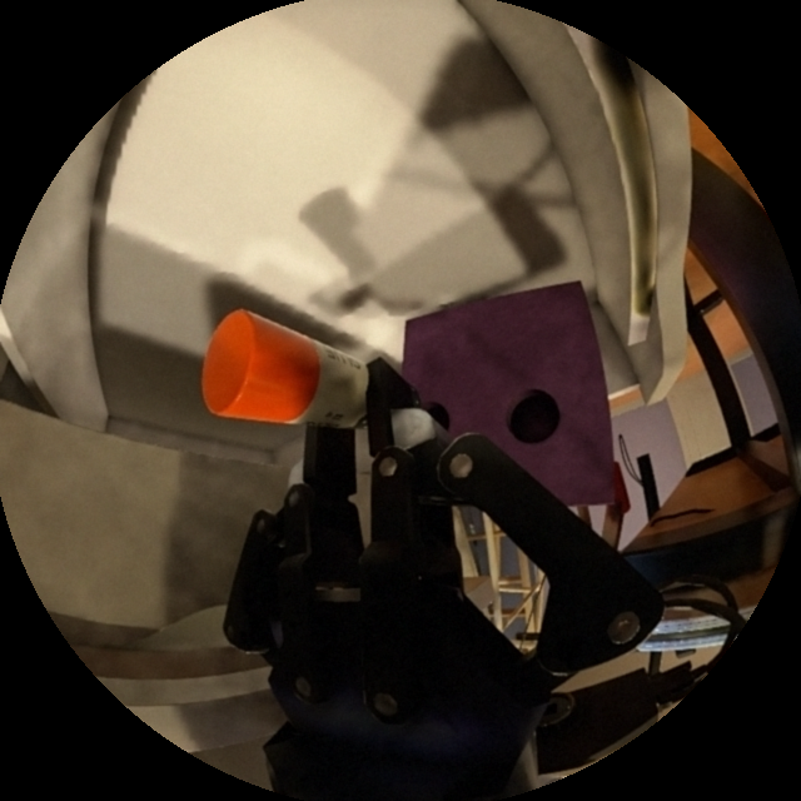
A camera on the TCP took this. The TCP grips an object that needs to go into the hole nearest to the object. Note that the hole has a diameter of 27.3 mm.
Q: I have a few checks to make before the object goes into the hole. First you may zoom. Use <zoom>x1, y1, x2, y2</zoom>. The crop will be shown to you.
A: <zoom>240, 220, 500, 480</zoom>
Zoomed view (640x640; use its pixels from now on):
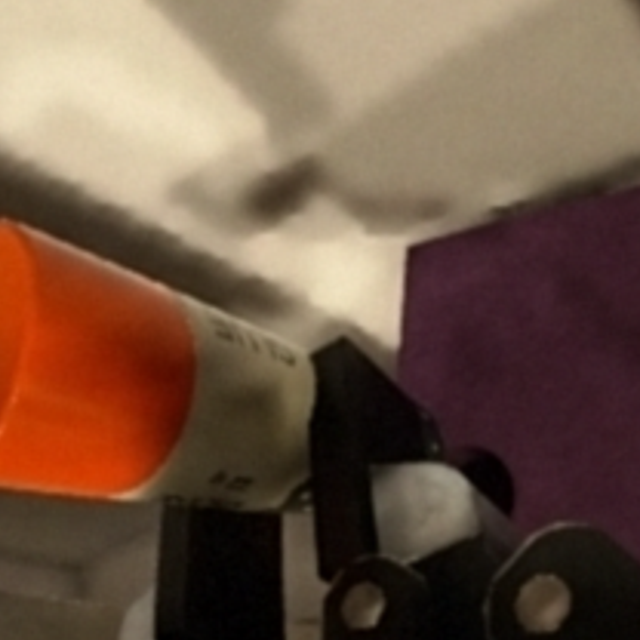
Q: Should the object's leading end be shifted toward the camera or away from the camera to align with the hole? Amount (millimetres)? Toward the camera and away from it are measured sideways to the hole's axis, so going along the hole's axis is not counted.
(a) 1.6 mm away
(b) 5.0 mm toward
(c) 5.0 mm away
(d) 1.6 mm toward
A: b
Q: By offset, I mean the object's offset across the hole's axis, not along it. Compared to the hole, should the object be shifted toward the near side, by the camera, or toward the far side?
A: Toward the near side, 5.0 mm.
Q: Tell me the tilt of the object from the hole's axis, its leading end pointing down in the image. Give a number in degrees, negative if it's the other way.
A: -5
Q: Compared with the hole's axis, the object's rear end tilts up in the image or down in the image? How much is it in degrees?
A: Down, 5°
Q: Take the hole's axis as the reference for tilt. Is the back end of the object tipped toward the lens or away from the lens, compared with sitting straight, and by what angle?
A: Toward the lens, 10°
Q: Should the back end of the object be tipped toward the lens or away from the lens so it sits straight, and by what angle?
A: Away from the lens, 10°
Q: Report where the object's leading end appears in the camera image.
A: x=387, y=457
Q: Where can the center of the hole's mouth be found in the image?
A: x=459, y=501
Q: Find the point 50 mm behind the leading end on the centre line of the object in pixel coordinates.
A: x=231, y=418
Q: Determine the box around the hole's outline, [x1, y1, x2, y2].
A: [409, 444, 513, 560]
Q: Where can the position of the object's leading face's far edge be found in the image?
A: x=337, y=436
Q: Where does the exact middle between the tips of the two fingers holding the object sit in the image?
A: x=285, y=415
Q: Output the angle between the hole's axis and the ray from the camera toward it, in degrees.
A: 31°
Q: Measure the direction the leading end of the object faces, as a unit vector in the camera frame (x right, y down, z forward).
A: [0.44, 0.13, 0.89]
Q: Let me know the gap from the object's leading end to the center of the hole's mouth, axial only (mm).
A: 24.9 mm
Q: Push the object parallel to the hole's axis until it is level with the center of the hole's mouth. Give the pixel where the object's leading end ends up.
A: x=447, y=484
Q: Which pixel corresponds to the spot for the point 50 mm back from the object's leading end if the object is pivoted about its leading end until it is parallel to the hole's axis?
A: x=205, y=372
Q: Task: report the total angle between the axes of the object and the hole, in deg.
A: 12°
